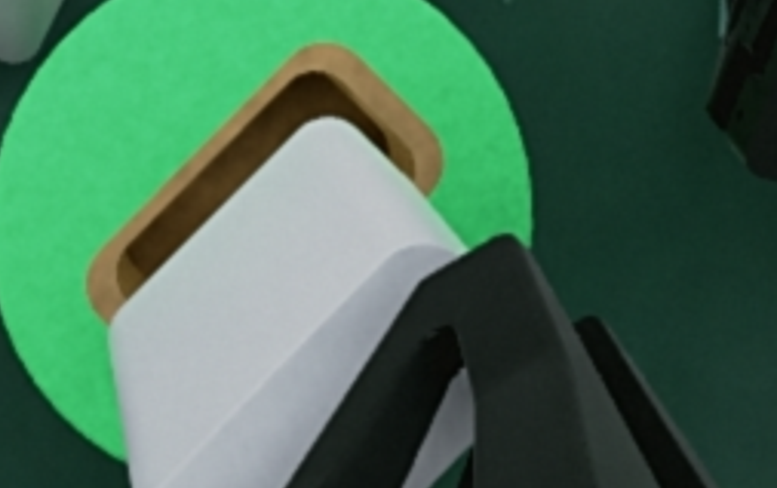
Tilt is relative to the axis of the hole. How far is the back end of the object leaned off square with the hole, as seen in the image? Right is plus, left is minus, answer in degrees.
7.0°
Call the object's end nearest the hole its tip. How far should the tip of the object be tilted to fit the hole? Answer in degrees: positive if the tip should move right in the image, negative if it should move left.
+7.0°
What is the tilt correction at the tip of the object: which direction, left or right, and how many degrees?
Right, 7.0°
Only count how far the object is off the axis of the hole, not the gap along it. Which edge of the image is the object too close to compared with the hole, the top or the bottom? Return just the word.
bottom
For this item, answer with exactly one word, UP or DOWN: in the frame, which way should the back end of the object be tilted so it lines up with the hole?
UP
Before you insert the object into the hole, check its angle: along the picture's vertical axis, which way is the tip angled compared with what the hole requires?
Up
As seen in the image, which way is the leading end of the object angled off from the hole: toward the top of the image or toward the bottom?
top
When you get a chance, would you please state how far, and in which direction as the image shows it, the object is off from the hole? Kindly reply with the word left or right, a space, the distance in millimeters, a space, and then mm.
left 2 mm
